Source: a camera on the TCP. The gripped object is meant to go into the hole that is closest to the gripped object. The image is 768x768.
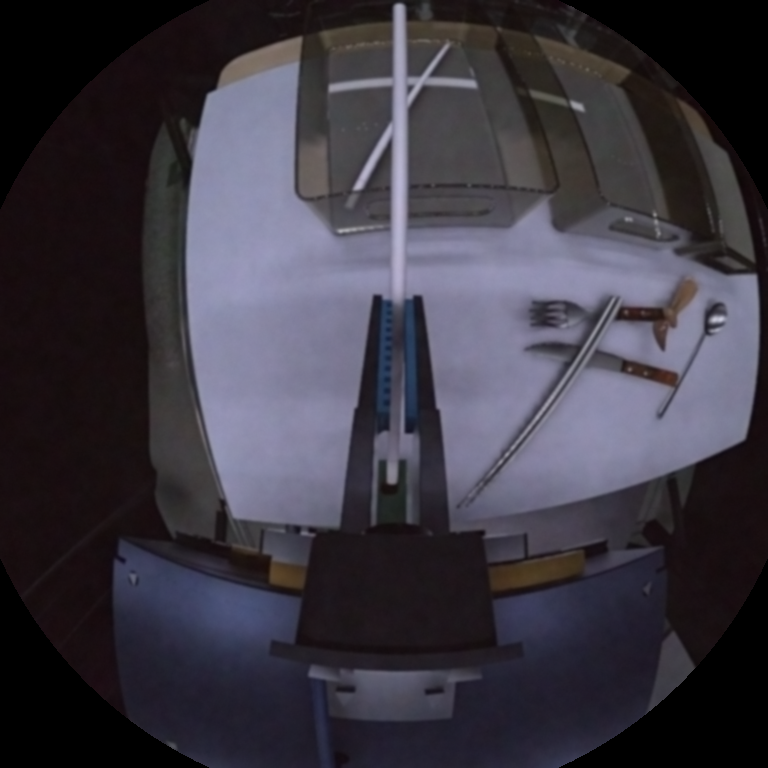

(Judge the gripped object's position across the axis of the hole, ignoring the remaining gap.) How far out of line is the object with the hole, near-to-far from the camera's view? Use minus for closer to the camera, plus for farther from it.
+4.3 mm
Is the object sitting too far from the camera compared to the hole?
Yes
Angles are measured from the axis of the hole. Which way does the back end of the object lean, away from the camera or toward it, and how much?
Toward the camera, 3 degrees.
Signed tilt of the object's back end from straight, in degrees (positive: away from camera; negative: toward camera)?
-3°
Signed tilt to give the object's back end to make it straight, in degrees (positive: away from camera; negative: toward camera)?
+3°
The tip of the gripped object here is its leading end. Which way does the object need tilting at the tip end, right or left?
Right
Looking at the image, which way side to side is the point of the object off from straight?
Left
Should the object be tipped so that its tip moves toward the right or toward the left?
Its tip should move toward the right.
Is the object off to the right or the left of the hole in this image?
The right
